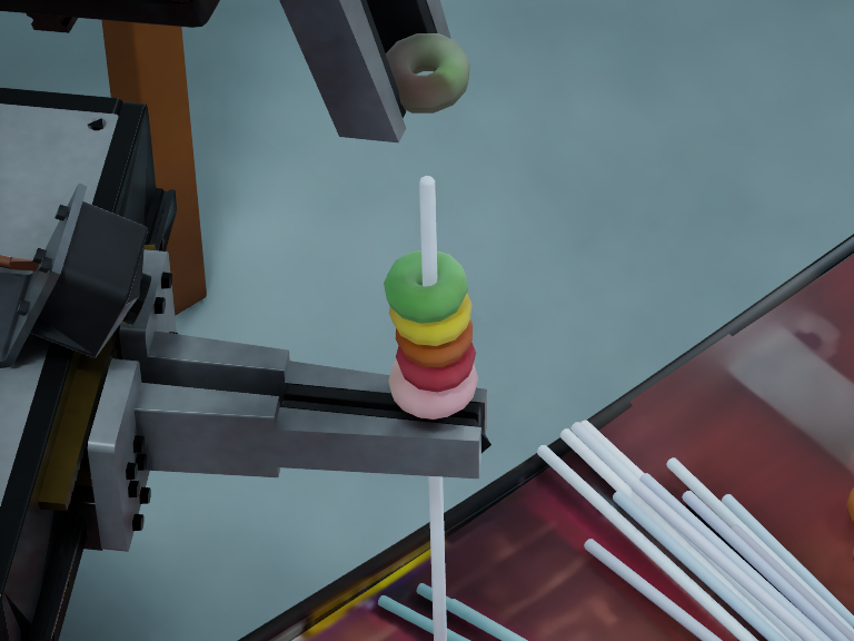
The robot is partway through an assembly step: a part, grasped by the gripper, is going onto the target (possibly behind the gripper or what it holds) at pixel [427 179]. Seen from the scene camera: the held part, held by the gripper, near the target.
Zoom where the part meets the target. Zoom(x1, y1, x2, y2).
zoom(330, 0, 550, 220)
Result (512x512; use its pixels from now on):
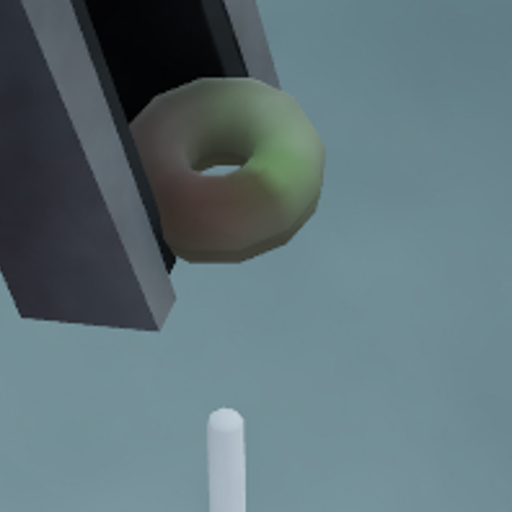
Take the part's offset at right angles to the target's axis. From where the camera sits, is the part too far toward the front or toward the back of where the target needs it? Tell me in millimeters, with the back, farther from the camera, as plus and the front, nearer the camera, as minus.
-2.5 mm
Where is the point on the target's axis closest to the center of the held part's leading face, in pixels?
[221, 181]
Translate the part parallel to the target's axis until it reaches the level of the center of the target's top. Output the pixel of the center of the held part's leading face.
[228, 437]
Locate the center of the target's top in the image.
[225, 418]
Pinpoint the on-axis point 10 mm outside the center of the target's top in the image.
[224, 336]
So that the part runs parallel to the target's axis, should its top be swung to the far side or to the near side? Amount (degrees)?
4 degrees to the far side
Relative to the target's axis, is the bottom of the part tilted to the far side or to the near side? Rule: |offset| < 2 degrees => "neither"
Far side
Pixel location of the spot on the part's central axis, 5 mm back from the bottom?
[219, 160]
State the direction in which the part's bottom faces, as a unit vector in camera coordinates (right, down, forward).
[0.10, 0.63, 0.77]
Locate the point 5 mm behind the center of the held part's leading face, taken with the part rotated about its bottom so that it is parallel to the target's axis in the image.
[224, 157]
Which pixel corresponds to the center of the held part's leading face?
[225, 200]
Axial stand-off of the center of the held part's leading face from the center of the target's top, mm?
28.5 mm
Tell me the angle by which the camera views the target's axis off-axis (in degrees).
46
